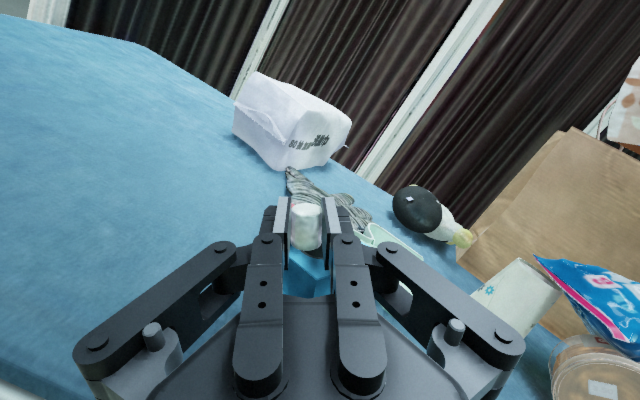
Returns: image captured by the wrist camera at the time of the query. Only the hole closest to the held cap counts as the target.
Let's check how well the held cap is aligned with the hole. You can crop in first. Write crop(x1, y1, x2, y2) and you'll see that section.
crop(240, 170, 350, 280)
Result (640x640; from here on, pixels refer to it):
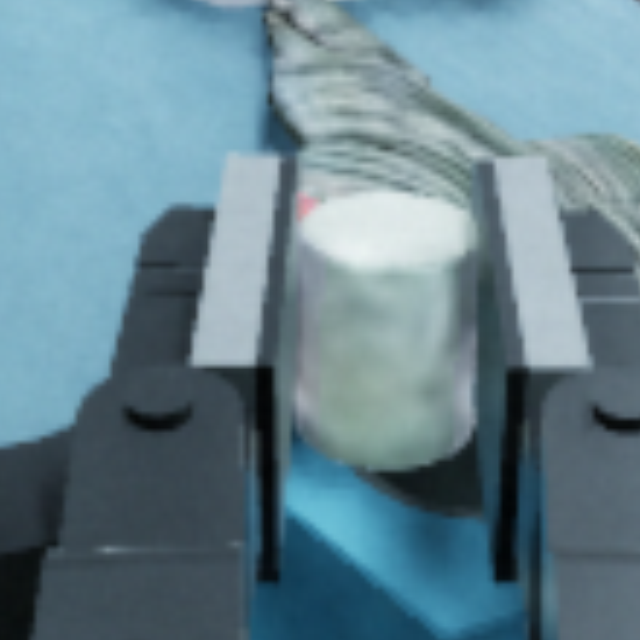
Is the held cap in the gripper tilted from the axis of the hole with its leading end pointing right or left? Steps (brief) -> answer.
Leading end at [384, 427]
20 mm back along its center line: [389, 240]
If it were straight, that would be at [420, 236]
The difference has a component of 28.5 px left
At about 10.63 px/mm, that's 28.5 / 10.63 = 2.7 mm
Its tail end leans asin(2.7 / 20) = 8° that way, so its leading end points right
Answer: right
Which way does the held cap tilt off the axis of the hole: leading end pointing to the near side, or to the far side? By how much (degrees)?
far side, 6°
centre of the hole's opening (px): [455, 465]
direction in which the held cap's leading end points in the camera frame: [-0.04, 0.93, 0.36]
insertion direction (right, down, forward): [-0.18, 0.95, 0.27]
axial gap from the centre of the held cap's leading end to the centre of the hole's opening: 2.8 mm
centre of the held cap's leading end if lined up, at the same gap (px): [460, 439]
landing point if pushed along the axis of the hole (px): [380, 453]
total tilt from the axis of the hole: 10°
